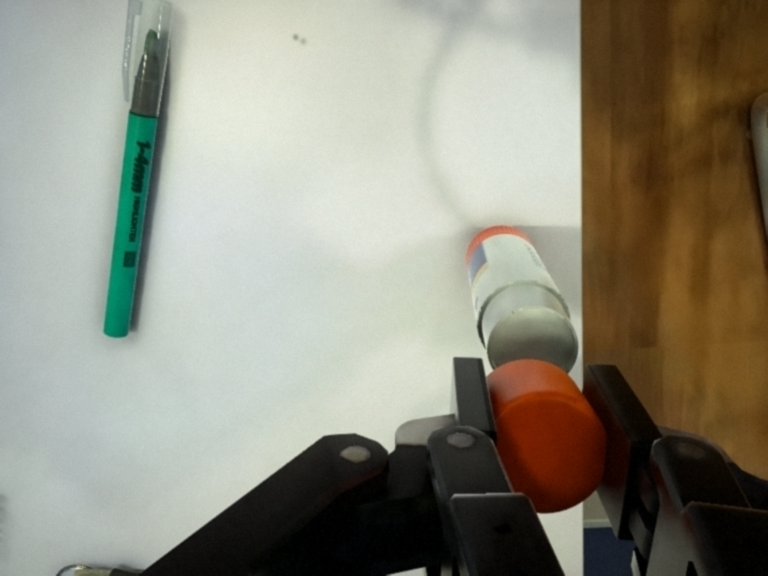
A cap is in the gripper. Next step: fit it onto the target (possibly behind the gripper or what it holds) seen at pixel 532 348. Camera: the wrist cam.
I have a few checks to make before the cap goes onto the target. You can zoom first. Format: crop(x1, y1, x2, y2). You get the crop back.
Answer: crop(410, 250, 660, 500)
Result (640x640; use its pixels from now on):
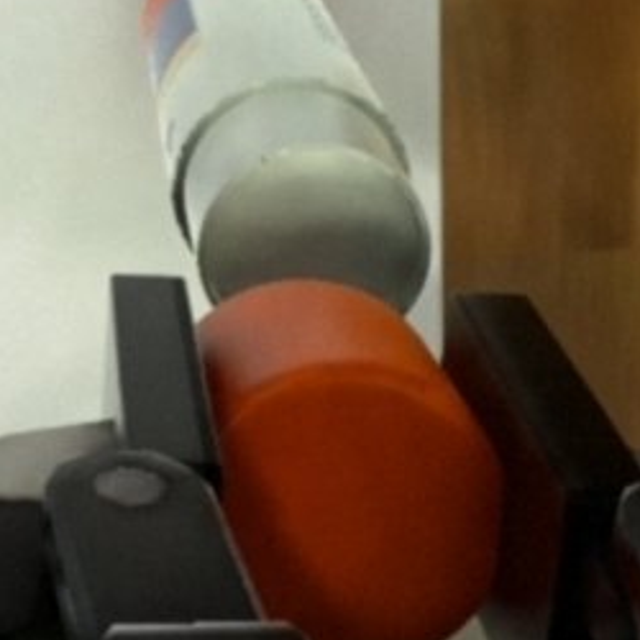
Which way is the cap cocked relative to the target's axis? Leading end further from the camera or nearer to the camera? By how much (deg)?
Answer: 6.4 degrees further
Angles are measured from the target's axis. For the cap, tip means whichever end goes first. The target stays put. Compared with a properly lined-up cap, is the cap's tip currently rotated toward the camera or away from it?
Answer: The tip is rotated 6.4° away from the camera.
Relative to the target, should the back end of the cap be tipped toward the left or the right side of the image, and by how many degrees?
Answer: Toward the left side, 2.9 degrees
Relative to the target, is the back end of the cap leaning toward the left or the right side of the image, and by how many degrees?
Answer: Toward the right side, 2.9 degrees
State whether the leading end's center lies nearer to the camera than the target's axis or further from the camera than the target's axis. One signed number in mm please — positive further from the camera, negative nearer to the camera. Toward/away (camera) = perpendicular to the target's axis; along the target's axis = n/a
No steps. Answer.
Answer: 8.0
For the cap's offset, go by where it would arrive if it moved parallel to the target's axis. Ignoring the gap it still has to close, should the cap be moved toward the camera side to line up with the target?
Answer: Yes
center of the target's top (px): (313, 253)
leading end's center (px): (300, 418)
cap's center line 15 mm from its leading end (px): (325, 478)
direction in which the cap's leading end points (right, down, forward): [0.06, -0.17, 0.98]
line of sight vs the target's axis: 23.0 degrees
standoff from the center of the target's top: 18.5 mm
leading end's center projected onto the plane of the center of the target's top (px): (277, 337)
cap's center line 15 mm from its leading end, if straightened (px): (321, 497)
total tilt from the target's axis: 7.1 degrees
